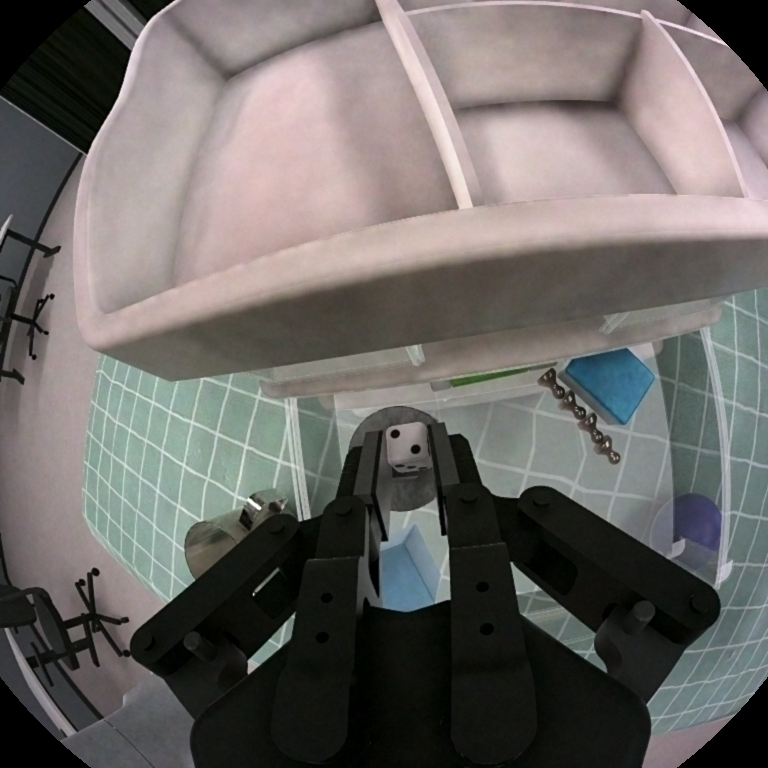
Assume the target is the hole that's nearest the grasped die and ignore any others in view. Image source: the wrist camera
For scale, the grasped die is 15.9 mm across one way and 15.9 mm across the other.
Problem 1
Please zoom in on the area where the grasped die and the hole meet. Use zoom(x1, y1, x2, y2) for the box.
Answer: zoom(350, 370, 500, 520)
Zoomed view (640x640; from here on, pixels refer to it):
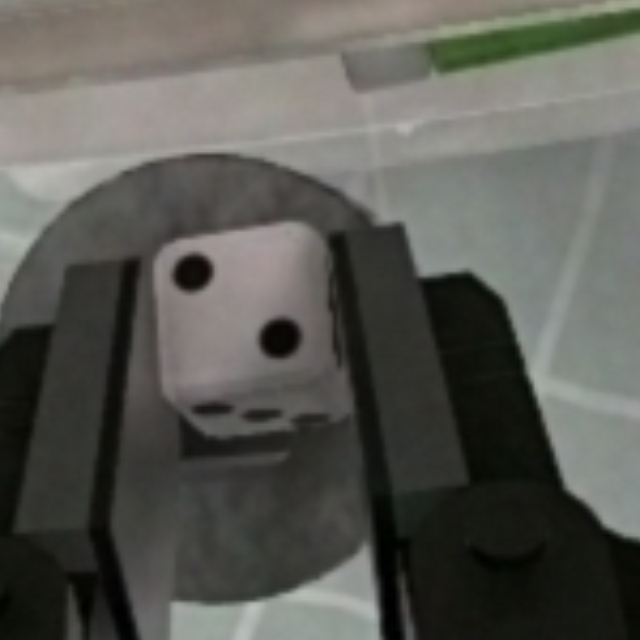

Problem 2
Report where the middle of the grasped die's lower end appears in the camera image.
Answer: (274, 358)

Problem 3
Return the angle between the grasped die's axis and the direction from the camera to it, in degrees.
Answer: 22

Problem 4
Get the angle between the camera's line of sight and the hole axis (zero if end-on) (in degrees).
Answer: 13

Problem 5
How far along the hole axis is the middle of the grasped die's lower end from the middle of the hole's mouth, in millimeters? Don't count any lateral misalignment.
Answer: Hard to tell from nearly end-on: roughly 2 to 18 mm. A side view would settle it.

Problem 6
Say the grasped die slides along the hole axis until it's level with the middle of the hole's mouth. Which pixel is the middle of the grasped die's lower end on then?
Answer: (292, 350)

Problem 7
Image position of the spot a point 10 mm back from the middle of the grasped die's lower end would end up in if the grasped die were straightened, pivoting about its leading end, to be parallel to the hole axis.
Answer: (257, 366)

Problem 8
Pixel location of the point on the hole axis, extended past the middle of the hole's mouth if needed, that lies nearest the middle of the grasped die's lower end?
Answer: (180, 392)

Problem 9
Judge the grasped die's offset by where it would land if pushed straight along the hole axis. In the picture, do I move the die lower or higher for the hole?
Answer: Move it lower in the picture.

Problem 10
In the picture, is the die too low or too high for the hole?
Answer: It's too high in the picture.

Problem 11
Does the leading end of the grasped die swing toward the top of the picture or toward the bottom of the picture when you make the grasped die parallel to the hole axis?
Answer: Up

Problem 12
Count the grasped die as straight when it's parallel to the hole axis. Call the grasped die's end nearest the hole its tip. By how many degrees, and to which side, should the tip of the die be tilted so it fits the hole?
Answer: 4° to the left

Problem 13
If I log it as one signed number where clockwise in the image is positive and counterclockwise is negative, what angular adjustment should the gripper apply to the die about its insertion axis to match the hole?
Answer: 3°
